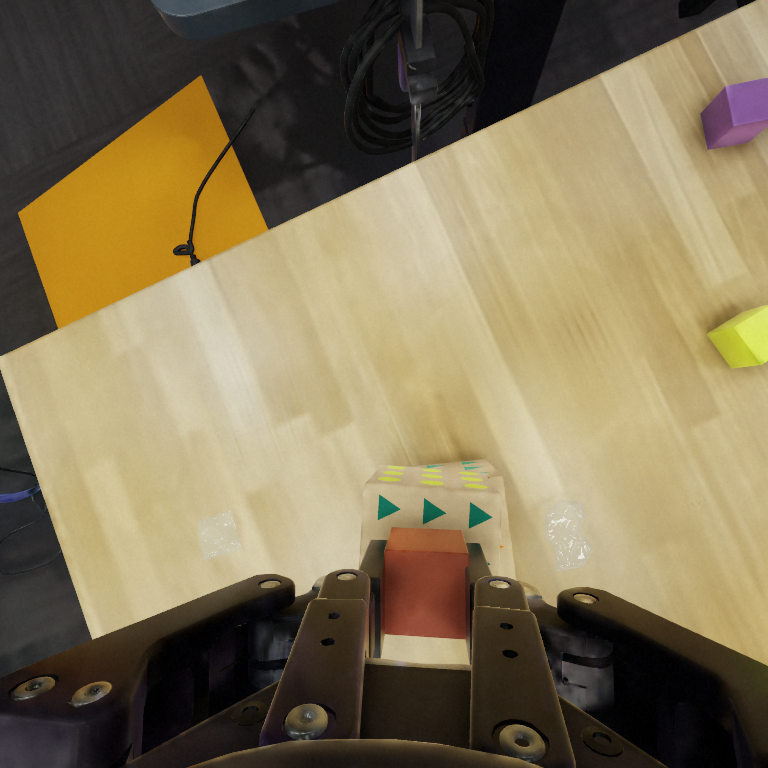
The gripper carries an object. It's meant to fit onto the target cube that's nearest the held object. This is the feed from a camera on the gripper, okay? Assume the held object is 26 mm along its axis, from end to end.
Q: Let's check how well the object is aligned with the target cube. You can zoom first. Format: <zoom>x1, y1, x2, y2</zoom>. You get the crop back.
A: <zoom>240, 380, 550, 690</zoom>
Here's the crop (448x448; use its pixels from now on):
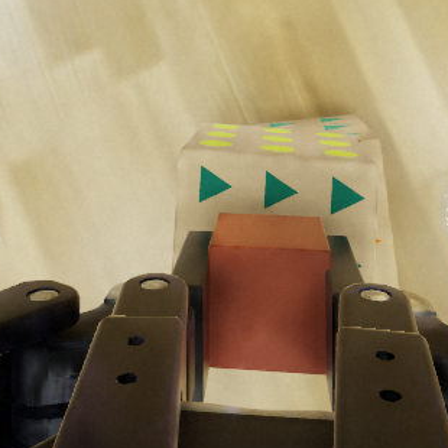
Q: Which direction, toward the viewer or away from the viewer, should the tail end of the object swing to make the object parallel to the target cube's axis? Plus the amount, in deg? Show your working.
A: Leading end at [268, 265]
20 mm back along its center line: [268, 298]
If it were straight, that would be at [267, 299]
The difference has a component of 0.4 px toward the viewer
At about 4.77 px/mm, that's 0.4 / 4.77 = 0.1 mm
Its tail end leans asin(0.1 / 20) = 0° that way
Answer: 0°
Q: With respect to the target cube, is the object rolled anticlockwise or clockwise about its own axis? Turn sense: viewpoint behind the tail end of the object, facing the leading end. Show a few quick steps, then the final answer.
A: Across its leading end, its midline runs from [217, 263] to [320, 268]
Matched to the target cube, that would run from [217, 260] to [320, 270]
So it's rolled about 3° anticlockwise
Answer: anticlockwise
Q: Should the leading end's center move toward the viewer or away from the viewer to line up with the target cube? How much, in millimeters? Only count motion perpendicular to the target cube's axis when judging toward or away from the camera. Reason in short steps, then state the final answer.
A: Leading end at [268, 265], target cube at [272, 257]
Gap along the axis ≈ 12.7 mm
Pushed straight on, it lands at [269, 248]
Its miss has a component of 9.2 px toward the viewer
Scale that way ≈ 3.84 px/mm
Offset = 9.2 / 3.84 = 2.4 mm
Answer: away, 2.4 mm
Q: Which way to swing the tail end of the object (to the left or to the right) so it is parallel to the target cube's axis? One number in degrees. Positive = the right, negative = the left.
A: -1
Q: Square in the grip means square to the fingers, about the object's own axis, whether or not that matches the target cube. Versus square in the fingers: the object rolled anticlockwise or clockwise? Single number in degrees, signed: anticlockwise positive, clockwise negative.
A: 0
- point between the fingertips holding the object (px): [267, 273]
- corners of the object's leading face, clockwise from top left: [218, 211], [321, 216], [320, 320], [216, 314]
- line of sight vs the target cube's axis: 19°
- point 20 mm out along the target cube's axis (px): [271, 287]
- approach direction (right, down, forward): [0.10, 0.05, 0.99]
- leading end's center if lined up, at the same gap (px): [271, 275]
